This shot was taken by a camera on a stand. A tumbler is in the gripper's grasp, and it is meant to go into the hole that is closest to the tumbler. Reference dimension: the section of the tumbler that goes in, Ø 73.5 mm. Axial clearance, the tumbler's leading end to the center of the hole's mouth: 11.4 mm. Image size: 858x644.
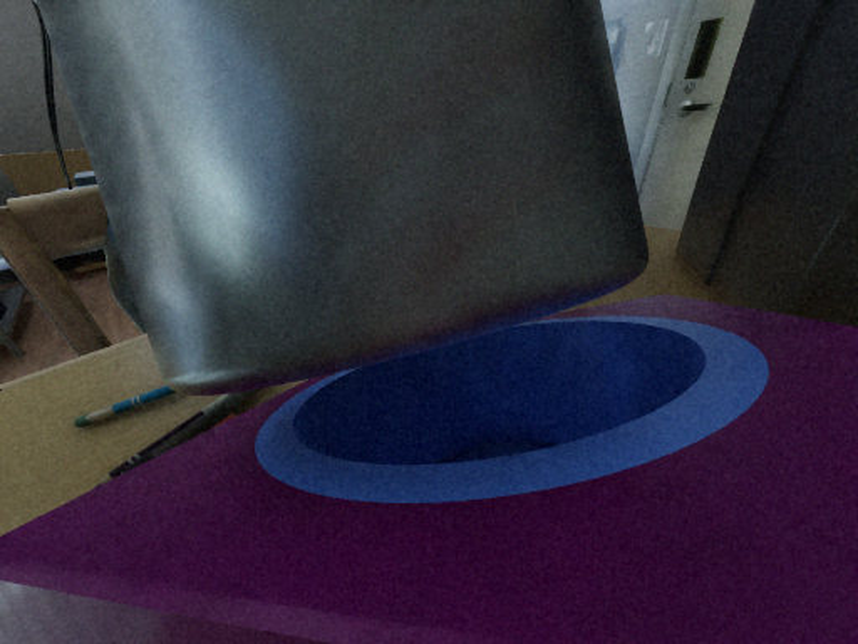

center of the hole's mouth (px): (475,361)
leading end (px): (416,324)
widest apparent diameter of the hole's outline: 417 px
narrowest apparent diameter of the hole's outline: 127 px
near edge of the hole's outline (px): (524,452)
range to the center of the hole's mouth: 6.8 cm
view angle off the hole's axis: 75.4°
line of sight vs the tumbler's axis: 86.2°
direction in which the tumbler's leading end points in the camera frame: [0.25, 0.97, 0.07]
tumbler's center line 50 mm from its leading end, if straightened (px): (352,42)
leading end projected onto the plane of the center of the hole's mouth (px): (429,382)
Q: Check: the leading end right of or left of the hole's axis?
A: left
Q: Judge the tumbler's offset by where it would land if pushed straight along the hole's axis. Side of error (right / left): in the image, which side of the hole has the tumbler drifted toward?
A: Left
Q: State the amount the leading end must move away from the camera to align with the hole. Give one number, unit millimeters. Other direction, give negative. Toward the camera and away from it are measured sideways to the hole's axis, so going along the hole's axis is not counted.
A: 8.0
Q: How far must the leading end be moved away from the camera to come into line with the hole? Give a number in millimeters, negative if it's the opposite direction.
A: 8.0
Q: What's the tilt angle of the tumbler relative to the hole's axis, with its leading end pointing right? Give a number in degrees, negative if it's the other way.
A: 1.8
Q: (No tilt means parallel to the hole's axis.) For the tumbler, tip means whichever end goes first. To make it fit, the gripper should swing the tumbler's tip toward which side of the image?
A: Left
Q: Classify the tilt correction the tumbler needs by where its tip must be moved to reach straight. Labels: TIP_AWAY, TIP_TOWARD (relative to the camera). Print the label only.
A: TIP_AWAY
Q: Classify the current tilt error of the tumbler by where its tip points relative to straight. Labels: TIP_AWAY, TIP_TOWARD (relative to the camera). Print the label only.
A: TIP_TOWARD
